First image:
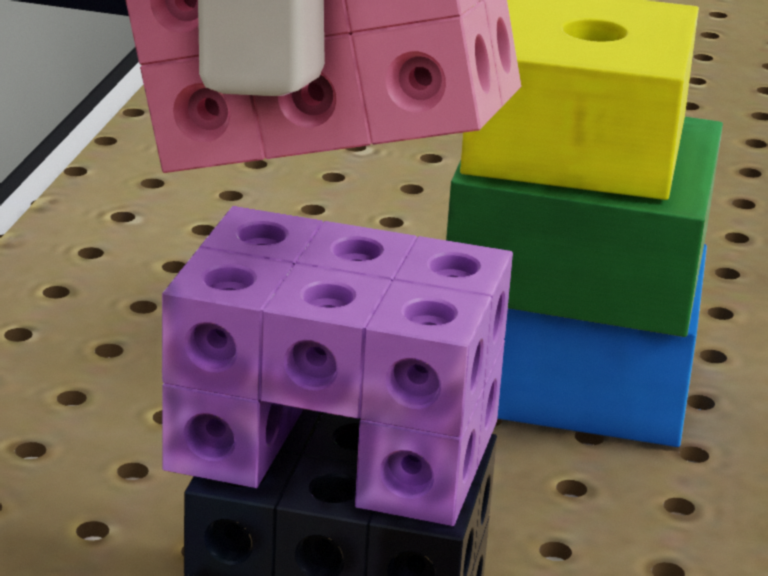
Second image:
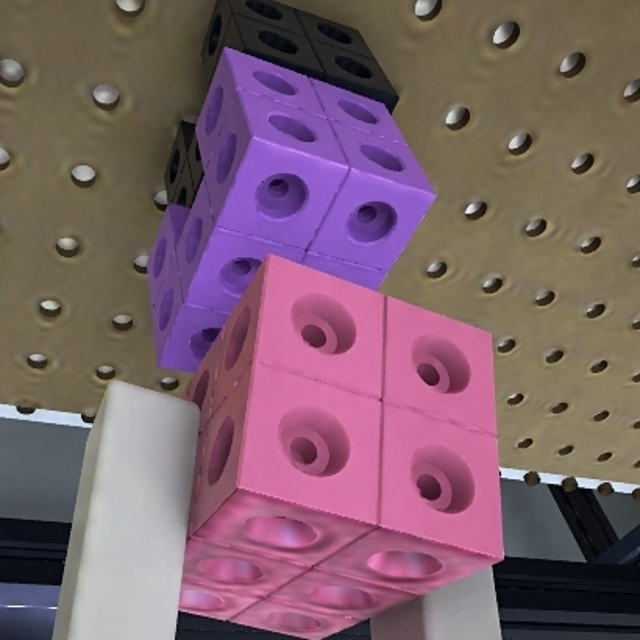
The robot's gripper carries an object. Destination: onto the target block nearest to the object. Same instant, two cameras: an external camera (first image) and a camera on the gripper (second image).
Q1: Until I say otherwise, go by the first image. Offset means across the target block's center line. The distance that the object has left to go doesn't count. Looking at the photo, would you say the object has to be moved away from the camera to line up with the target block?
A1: No
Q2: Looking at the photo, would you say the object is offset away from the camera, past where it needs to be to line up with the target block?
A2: Yes
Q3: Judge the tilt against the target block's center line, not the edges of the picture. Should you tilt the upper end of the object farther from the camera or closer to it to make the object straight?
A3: closer
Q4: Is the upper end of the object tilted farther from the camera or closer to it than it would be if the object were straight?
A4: farther
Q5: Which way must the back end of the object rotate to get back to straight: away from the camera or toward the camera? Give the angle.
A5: Toward the camera, 14°
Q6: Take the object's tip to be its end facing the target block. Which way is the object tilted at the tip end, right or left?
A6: Right
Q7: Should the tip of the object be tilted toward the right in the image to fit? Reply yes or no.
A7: no
